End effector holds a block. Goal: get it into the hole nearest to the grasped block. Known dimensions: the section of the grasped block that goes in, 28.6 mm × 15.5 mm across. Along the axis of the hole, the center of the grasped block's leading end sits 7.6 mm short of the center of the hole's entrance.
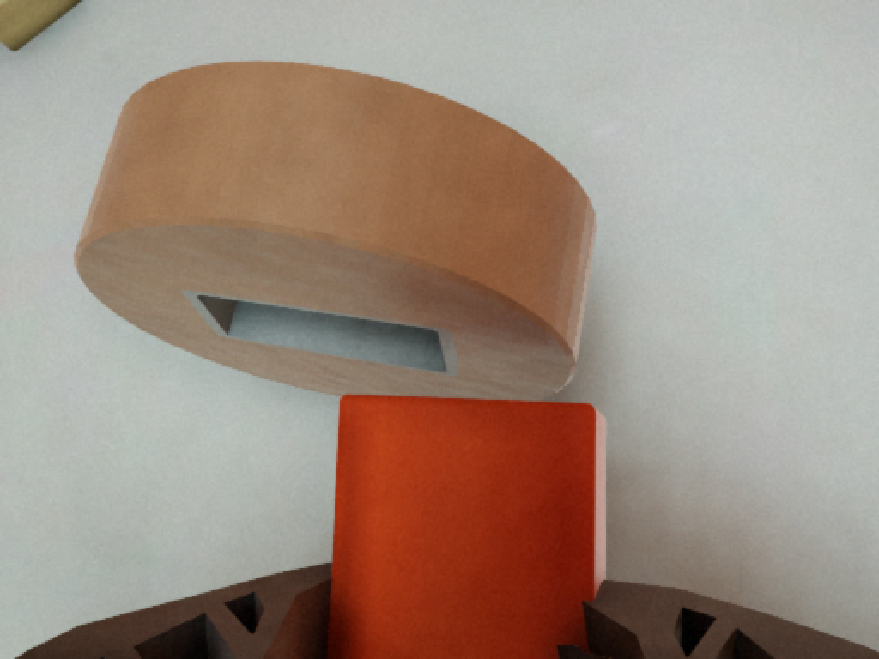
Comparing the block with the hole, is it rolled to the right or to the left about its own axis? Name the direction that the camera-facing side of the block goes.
left
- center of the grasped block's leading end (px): x=476, y=400
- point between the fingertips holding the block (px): x=461, y=638
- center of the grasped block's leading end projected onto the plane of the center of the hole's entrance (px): x=487, y=338
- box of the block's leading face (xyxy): [336, 390, 606, 409]
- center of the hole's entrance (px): x=326, y=334
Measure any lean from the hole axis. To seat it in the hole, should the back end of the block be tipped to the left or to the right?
left
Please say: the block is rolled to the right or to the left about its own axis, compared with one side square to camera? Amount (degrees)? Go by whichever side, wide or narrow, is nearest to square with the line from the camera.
left, 12°
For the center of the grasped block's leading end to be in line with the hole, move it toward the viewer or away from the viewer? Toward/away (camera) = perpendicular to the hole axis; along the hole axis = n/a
away
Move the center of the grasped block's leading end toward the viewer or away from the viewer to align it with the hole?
away
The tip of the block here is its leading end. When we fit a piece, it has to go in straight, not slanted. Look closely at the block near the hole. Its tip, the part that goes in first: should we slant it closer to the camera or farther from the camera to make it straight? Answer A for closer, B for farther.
B
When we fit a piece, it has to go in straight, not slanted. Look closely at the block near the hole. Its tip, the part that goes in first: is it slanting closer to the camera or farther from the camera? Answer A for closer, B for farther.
A
